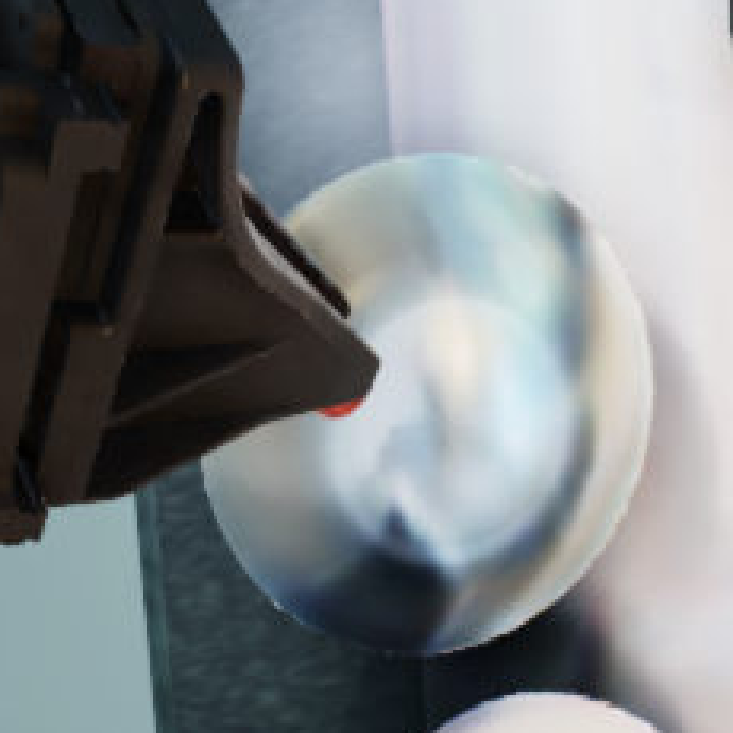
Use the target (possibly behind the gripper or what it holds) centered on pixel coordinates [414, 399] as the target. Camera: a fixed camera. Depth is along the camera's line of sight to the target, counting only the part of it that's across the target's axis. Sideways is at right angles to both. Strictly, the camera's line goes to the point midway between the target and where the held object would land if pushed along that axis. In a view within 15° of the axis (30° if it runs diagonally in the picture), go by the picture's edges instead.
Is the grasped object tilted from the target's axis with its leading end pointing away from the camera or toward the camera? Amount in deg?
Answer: Toward, 2.8°
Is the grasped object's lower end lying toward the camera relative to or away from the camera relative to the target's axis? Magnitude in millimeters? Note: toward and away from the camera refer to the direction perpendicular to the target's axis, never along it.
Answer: Away, 18.7 mm
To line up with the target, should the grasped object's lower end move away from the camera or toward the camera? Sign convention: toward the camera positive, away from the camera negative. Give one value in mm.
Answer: 18.7
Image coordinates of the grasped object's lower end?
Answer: (337, 375)
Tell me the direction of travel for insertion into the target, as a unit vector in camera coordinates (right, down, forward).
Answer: [0.30, 0.10, 0.95]
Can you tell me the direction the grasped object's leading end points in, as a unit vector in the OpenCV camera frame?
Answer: [0.37, 0.06, 0.93]
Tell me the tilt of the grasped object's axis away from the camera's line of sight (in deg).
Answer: 33.3°
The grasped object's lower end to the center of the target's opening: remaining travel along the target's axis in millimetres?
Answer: 3.1 mm
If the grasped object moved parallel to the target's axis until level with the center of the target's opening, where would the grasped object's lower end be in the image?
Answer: (343, 378)
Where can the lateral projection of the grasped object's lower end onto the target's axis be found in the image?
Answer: (409, 396)
